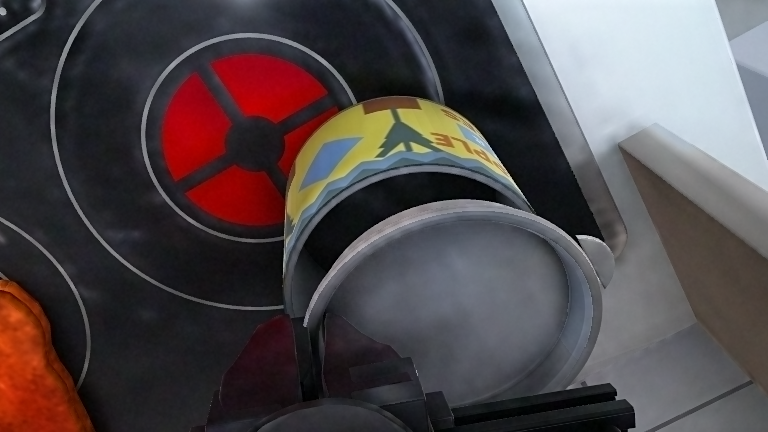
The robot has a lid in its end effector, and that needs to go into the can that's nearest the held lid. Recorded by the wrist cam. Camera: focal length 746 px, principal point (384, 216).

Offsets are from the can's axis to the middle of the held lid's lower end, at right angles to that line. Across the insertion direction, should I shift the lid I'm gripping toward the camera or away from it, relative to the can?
I should shift it toward the camera.
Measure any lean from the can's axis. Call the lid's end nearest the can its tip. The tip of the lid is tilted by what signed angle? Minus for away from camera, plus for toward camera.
+7°
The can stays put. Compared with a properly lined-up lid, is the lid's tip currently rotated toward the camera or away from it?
The tip is rotated 7° toward the camera.
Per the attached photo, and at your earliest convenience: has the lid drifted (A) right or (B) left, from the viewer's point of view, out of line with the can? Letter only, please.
A
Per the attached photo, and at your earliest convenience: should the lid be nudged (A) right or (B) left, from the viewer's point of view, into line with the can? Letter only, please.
B
